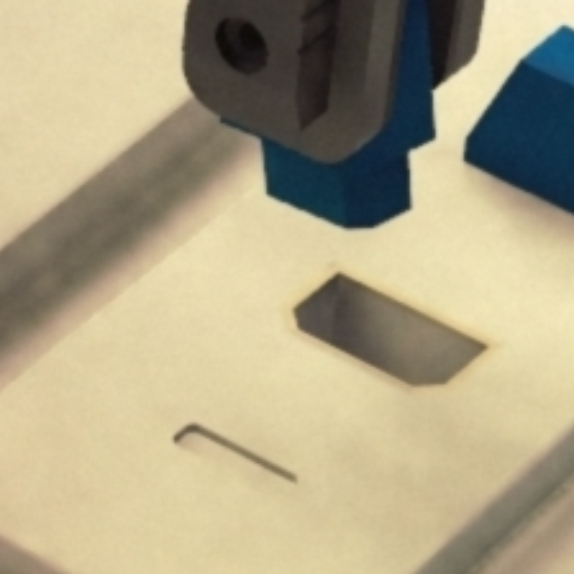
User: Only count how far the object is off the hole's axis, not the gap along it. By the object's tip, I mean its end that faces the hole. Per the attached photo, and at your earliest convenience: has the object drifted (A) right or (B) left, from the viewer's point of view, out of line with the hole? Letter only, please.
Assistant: B
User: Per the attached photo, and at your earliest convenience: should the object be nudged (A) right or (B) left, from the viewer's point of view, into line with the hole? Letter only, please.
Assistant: A
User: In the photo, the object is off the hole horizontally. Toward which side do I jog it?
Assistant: The right side
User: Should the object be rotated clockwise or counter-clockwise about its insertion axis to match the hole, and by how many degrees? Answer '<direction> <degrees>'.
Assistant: counter-clockwise 13
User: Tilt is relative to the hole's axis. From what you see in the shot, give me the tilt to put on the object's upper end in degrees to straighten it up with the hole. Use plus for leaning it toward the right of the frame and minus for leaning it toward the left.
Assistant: 10°
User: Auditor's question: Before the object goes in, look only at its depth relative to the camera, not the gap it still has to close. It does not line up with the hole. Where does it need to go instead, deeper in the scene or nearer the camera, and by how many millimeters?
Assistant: Deeper in the scene, 3.3 mm
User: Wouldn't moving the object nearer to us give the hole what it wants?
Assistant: No
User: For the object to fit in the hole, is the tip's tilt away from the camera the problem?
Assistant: No
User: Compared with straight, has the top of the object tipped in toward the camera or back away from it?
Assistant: It has tipped 10 degrees back away from the camera.
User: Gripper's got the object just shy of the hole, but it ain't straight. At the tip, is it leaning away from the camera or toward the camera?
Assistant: Toward
